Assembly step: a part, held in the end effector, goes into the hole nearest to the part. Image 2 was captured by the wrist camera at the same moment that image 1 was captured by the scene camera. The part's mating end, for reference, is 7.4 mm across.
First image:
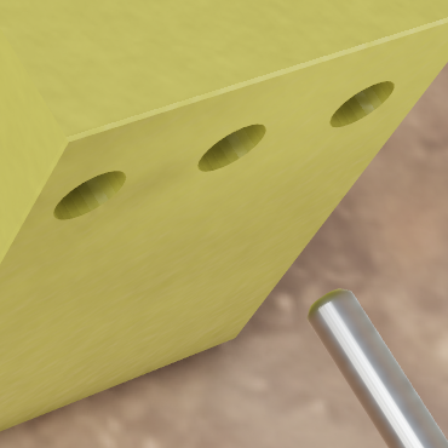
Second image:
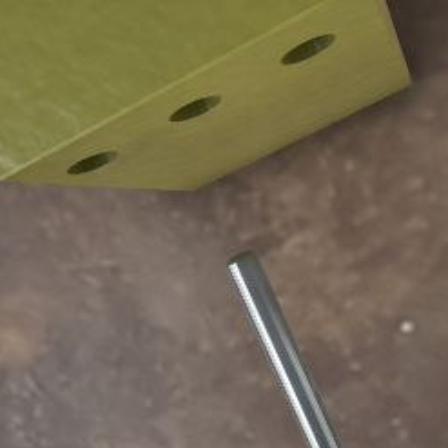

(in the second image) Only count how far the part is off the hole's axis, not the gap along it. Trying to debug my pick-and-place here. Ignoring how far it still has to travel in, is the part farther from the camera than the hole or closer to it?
Closer
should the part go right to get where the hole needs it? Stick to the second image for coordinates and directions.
yes
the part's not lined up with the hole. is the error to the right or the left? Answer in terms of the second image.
to the left
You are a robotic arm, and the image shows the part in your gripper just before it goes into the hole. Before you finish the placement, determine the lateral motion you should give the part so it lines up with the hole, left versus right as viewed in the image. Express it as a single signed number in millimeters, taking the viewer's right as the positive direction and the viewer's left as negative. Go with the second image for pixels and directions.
+3.8 mm
